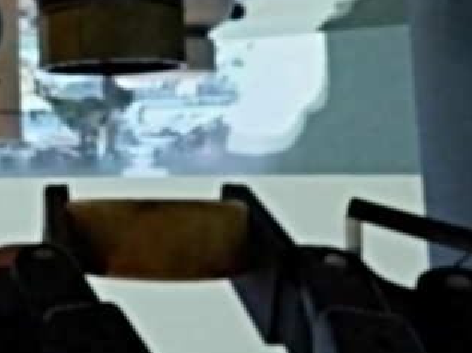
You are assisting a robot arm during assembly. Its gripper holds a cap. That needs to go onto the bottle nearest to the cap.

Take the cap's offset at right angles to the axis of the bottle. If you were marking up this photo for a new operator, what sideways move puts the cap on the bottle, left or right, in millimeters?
Left, 8.3 mm
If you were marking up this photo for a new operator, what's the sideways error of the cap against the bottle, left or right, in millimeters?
Right, 8.3 mm
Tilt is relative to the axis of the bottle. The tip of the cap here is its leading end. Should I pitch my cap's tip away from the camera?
No.
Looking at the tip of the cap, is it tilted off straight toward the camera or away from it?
Away
